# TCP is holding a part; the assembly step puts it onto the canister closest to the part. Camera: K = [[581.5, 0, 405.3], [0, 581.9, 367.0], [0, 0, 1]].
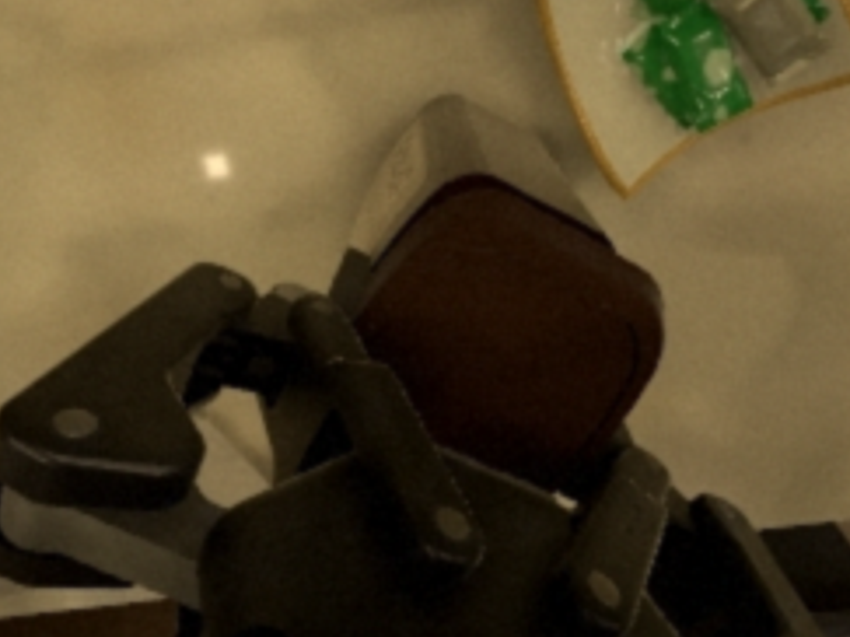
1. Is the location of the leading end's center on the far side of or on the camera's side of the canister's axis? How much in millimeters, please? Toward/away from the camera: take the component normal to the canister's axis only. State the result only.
0.6 mm to the far side
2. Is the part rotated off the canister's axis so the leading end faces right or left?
Right
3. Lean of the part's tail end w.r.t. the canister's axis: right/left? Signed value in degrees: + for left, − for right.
7
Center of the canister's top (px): (456, 347)
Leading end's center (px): (462, 387)
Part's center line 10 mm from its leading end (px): (461, 412)
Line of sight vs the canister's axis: 34°
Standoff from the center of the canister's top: 18.2 mm
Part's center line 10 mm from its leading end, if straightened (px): (466, 412)
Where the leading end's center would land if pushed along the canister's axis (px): (457, 348)
